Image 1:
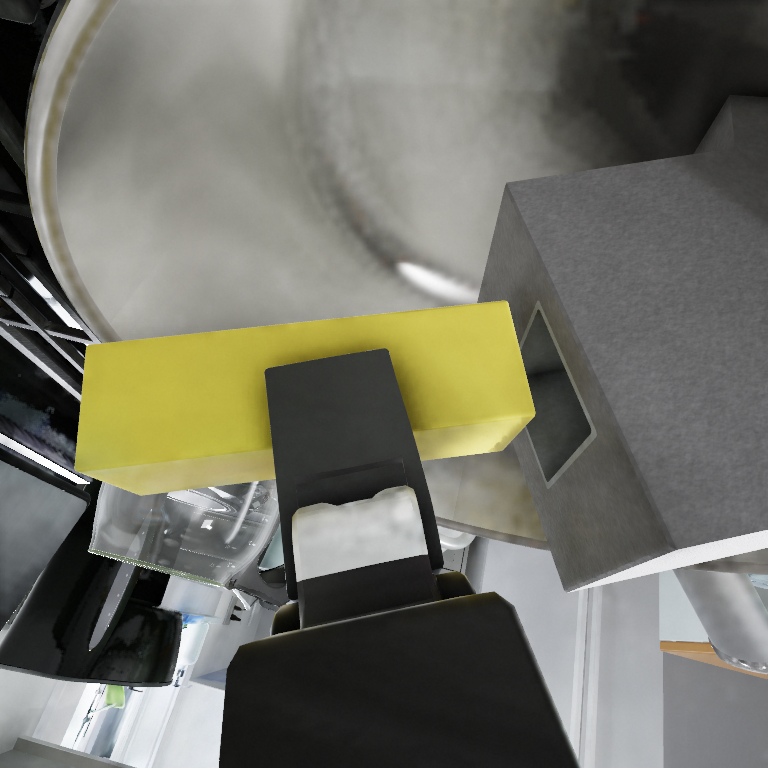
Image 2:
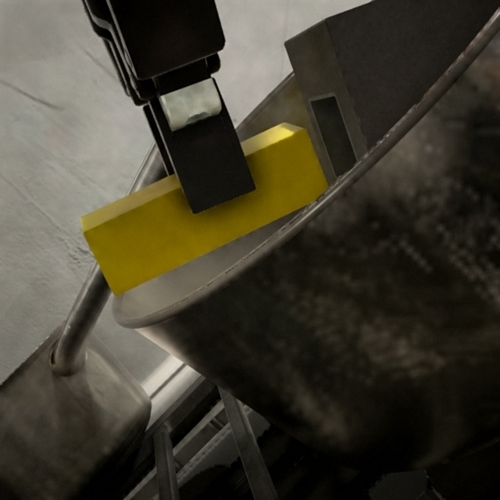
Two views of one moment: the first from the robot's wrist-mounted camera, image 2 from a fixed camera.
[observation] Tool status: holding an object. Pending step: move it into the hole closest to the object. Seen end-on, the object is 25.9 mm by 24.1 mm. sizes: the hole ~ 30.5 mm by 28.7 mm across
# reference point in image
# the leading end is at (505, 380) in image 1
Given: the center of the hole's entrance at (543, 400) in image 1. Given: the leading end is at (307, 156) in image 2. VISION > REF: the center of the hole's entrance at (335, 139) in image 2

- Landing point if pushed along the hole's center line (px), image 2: (331, 147)
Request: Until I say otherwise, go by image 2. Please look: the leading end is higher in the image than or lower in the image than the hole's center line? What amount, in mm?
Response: Lower, 2 mm
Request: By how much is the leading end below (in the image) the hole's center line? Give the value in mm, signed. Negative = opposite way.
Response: 2
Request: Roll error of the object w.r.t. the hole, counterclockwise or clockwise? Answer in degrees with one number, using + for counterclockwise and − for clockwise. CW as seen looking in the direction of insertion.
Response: -7
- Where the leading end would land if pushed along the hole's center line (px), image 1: (548, 372)
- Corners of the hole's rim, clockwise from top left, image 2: (309, 101), (334, 95), (363, 180), (336, 177)
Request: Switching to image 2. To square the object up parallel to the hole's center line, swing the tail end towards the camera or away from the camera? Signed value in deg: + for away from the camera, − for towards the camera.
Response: -1
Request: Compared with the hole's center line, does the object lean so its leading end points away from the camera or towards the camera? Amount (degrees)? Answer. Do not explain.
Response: Towards, 1°
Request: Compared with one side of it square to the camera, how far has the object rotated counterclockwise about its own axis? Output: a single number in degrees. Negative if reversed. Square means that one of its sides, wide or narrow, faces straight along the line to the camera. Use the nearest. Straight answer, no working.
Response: -14
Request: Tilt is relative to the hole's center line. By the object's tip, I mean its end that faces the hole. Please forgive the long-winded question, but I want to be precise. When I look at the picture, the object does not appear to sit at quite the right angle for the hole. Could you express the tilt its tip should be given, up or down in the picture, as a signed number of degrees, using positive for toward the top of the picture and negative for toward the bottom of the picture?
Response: -4°
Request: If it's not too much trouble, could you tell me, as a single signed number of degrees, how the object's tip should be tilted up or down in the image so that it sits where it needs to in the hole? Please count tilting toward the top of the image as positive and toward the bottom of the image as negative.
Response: -4°
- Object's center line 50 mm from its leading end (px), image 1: (266, 408)
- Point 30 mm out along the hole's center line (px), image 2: (254, 170)
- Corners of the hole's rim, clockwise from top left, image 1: (538, 307), (592, 431), (547, 483), (508, 378)
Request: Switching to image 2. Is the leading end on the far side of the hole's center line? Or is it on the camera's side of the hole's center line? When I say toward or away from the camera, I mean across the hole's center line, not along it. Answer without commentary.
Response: Far side
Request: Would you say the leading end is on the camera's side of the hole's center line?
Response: No
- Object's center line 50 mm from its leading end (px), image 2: (178, 217)
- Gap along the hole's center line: 9 mm
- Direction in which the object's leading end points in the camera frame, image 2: [0.89, -0.43, 0.11]
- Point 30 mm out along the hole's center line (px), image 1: (411, 425)
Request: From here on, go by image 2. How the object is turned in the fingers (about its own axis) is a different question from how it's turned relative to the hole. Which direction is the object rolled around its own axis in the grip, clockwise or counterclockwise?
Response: Clockwise
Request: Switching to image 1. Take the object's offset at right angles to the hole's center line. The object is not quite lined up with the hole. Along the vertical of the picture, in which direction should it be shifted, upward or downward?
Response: Downward
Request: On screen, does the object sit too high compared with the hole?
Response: Yes
